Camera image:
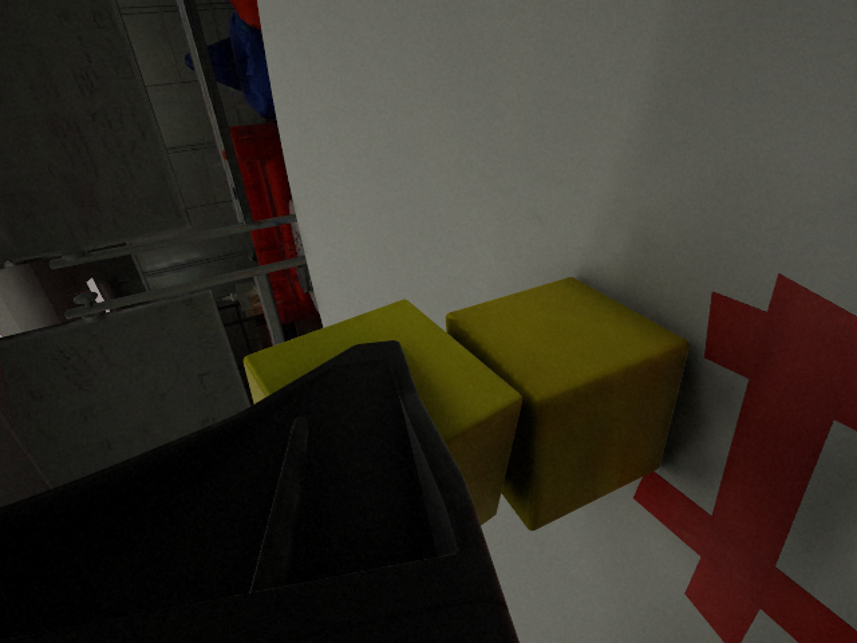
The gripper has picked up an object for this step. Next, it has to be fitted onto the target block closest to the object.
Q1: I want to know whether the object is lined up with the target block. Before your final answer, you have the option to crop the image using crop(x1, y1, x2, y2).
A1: crop(280, 140, 740, 600)
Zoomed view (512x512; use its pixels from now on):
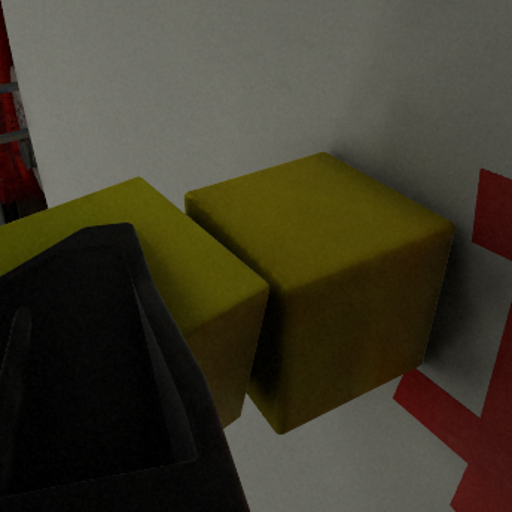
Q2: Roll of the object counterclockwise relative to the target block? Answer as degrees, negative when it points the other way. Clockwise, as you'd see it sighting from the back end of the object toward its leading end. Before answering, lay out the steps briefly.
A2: Across its leading end, its midline runs from [138, 243] to [256, 358]
Matched to the target block, that would run from [139, 252] to [258, 347]
So it's rolled about 8° clockwise
=> -8
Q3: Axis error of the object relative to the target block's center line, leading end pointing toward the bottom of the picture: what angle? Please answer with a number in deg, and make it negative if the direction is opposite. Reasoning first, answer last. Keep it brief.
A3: Leading end at [191, 294]
10 mm back along its center line: [160, 310]
If it were straight, that would be at [156, 307]
The difference has a component of 4.7 px toward the bottom of the picture
At about 3.95 px/mm, that's 4.7 / 3.95 = 1.2 mm
Its back end leans asin(1.2 / 10) = 7° that way, so its leading end points toward the top of the picture
=> -7
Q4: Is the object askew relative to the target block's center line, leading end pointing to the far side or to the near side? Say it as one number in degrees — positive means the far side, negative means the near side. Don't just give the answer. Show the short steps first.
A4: Leading end at [191, 294]
10 mm back along its center line: [160, 310]
If it were straight, that would be at [156, 307]
The difference has a component of 1.7 px to the near side
At about 1.0 px/mm, that's 1.7 / 1.0 = 1.7 mm
Its back end leans asin(1.7 / 10) = 10° that way, so its leading end points to the far side
=> 10
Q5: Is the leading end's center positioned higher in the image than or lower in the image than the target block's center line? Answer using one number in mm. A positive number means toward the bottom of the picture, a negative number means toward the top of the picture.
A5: -7.0
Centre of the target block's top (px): [227, 309]
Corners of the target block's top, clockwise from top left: [181, 191], [285, 290], [277, 440], [190, 320]
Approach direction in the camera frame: [0.91, -0.27, 0.33]
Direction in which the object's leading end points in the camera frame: [0.80, -0.32, 0.50]
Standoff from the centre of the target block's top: 8.3 mm
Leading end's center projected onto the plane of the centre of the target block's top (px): [218, 284]
